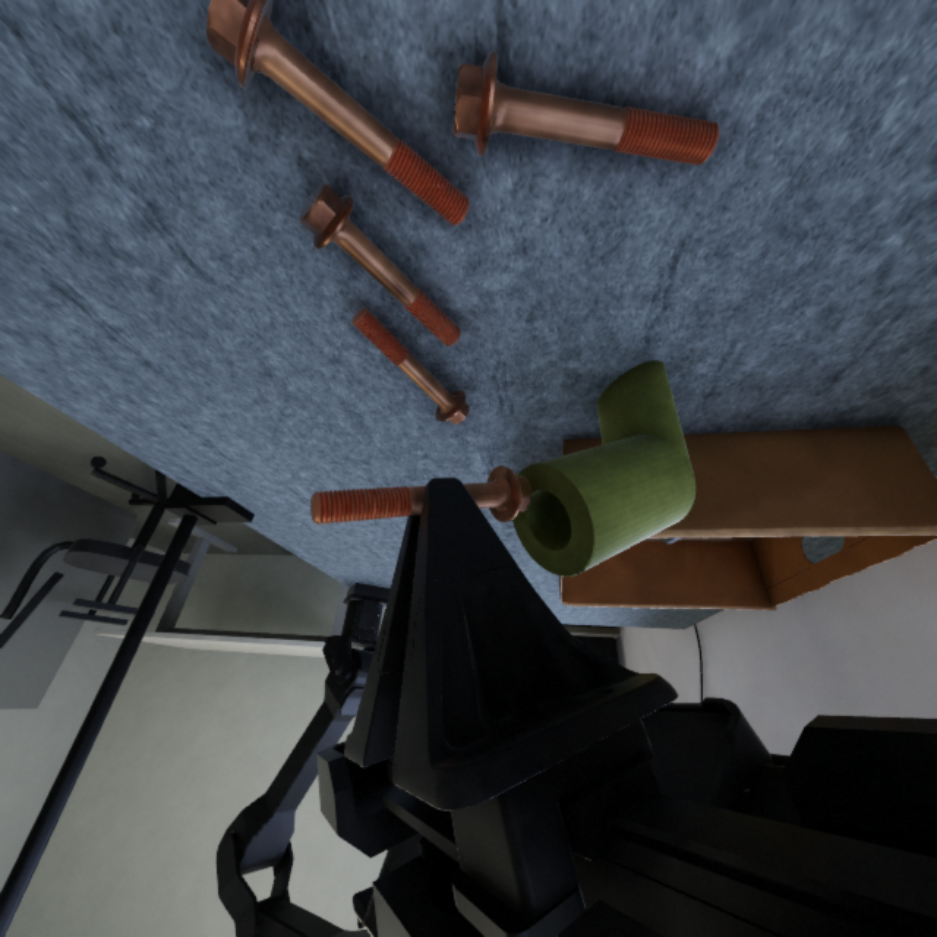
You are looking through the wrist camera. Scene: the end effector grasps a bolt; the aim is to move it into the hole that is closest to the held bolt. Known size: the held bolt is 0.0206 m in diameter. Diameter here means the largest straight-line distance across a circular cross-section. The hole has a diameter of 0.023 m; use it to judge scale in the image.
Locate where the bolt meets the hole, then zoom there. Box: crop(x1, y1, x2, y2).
crop(290, 330, 600, 640)
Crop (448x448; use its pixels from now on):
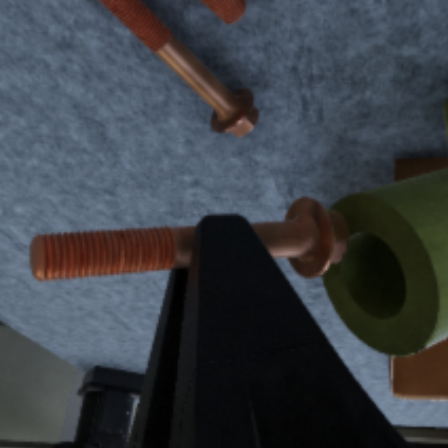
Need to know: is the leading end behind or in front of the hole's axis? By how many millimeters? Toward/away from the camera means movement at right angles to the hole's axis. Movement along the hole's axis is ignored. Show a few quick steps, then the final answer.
Leading end at (333, 235), hole at (371, 275)
Gap along the axis ≈ 4.1 mm
Pushed straight in, it lands at (345, 231)
Its miss has a component of 9.0 px away from the viewer
Scale that way ≈ 2.48 px/mm
Offset = 9.0 / 2.48 = 3.6 mm
Final answer: behind, 3.6 mm
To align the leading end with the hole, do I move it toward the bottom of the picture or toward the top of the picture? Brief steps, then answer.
Leading end at (333, 235), hole at (371, 275)
Gap along the axis ≈ 4.1 mm
Pushed straight in, it lands at (345, 231)
Its miss has a component of 50.3 px toward the top of the picture
Scale that way ≈ 3.88 px/mm
Offset = 50.3 / 3.88 = 13.0 mm
Final answer: down
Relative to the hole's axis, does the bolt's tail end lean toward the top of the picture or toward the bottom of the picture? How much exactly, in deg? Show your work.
Leading end at (333, 235)
50 mm back along its center line: (150, 249)
If it were straight, that would be at (157, 292)
The difference has a component of 42.3 px toward the top of the picture
At about 4.65 px/mm, that's 42.3 / 4.65 = 9.1 mm
Its tail end leans asin(9.1 / 50) = 10° that way, so its leading end points toward the bottom of the picture
Final answer: up, 10 deg
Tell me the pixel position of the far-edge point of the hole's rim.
(344, 283)
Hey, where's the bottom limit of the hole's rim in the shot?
(387, 319)
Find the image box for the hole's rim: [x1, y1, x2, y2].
[340, 232, 406, 319]
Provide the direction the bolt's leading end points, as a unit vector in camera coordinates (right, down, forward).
[0.86, -0.03, 0.52]
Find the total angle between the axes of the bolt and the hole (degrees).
11 deg
